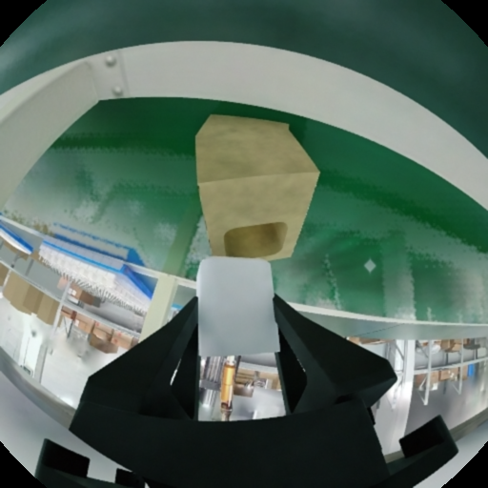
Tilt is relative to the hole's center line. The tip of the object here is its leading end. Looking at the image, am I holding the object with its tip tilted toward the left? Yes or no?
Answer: No
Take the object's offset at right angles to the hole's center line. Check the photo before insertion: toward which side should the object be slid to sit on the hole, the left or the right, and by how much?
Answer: The right, 17 mm
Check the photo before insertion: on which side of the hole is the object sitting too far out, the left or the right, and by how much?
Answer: The left, 17 mm
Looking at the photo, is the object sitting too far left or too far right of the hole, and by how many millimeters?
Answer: Too far left, 17 mm
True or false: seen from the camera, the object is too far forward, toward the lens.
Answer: True
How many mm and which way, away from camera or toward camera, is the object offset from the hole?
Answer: 5 mm toward the camera.
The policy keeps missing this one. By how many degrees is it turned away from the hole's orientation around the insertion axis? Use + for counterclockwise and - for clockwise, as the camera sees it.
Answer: -15°
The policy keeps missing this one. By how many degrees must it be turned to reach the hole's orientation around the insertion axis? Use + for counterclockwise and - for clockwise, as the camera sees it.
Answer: 15°
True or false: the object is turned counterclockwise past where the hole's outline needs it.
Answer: False
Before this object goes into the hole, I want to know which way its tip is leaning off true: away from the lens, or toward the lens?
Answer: Toward the lens
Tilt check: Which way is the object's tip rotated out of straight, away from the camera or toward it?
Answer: The tip is rotated 5° toward the camera.
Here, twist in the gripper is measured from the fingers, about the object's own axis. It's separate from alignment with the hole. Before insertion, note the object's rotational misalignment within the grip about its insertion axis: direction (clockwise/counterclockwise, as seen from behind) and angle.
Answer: Clockwise, 15°
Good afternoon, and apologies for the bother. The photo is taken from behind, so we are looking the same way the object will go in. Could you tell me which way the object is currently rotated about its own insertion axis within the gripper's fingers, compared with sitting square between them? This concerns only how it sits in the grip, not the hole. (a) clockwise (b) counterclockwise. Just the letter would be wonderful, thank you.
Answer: a
